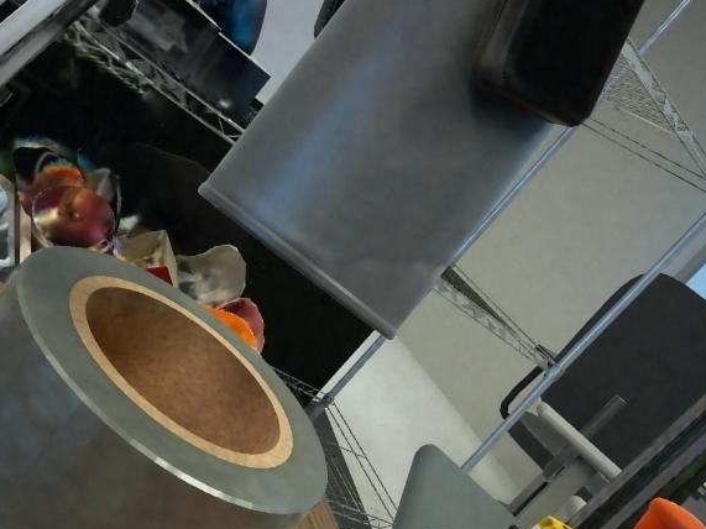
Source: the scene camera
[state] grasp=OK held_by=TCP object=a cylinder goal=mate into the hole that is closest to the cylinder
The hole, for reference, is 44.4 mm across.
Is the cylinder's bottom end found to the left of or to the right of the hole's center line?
Right
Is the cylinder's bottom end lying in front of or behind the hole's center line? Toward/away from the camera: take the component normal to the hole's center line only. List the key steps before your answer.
Bottom at [294, 267], hole at [188, 366]
Gap along the axis ≈ 28.1 mm
Pushed straight in, it lands at [196, 381]
Its miss has a component of 6.6 px toward the viewer
Scale that way ≈ 2.08 px/mm
Offset = 6.6 / 2.08 = 3.2 mm
=> In front
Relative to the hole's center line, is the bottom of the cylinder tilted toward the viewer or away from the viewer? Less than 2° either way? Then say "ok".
Toward
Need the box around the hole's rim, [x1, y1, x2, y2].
[85, 286, 280, 454]
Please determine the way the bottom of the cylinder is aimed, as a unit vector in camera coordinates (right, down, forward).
[-0.61, 0.79, 0.02]
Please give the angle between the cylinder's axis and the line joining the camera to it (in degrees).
89°
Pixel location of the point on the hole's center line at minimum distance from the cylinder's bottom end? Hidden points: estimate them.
[283, 254]
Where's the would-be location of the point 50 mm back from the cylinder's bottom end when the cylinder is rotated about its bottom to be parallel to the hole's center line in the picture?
[489, 39]
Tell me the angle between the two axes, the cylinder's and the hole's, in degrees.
11°
